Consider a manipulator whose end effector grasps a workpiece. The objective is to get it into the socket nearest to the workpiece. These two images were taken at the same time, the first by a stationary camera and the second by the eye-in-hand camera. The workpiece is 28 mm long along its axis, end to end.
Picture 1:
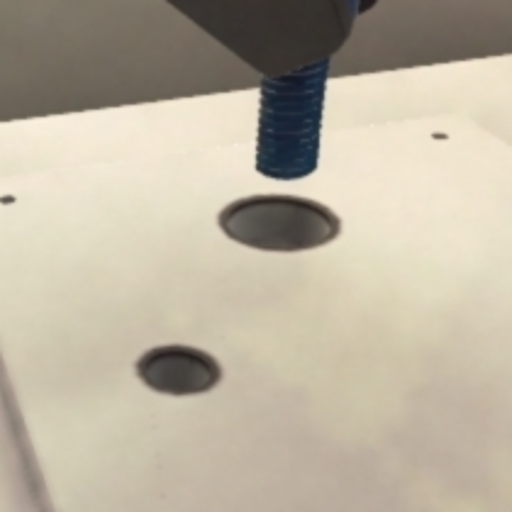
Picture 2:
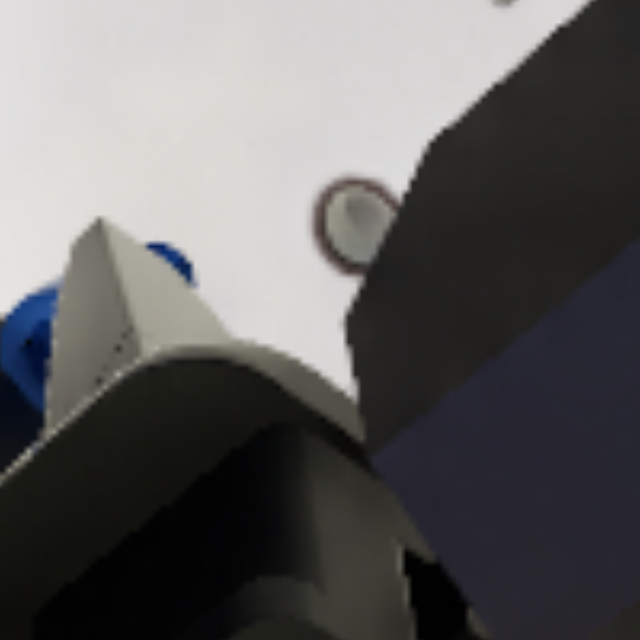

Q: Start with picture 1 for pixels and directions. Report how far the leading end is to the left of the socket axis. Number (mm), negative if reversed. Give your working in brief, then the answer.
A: Leading end at (285, 168), socket at (178, 369)
Gap along the axis ≈ 30.1 mm
Pushed straight in, it lands at (269, 354)
Its miss has a component of 89.9 px to the right
Scale that way ≈ 6.92 px/mm
Offset = 89.9 / 6.92 = 13.0 mm
So: -13.0
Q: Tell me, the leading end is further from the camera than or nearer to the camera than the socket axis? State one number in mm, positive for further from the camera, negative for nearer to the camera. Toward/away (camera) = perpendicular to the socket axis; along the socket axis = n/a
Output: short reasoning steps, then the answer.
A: Picture 1: leading end at (285, 168), socket at (178, 369)
Picture 2: leading end at (161, 276), socket at (360, 227)
Let g be the gap along the axis, d the offset away from picture 1's camera, and s the offset to the right in picture 1
s ≈ 13.0 mm
In picture 1 it looks 27.0 mm out along the axis: 0.81 g + 0.59 d - 0.03 s = 27.0
In picture 2 it looks 18.4 mm out along the axis: 0.36 g + 0.91 d + 0.22 s = 18.4
Solving: g = 30.0 mm, d = 5.2 mm
So: +5.2
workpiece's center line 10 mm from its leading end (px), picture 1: (293, 96)
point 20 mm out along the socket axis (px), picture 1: (181, 250)
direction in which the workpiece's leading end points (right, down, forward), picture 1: [0.04, 0.82, 0.58]
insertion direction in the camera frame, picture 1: [0.05, 0.83, 0.56]
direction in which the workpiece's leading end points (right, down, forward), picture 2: [0.42, -0.22, 0.88]
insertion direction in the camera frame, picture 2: [0.41, -0.24, 0.88]
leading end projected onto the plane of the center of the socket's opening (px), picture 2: (246, 206)
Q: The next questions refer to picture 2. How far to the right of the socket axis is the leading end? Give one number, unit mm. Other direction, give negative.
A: -14.0
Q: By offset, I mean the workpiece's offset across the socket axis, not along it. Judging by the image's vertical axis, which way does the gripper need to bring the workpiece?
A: Down
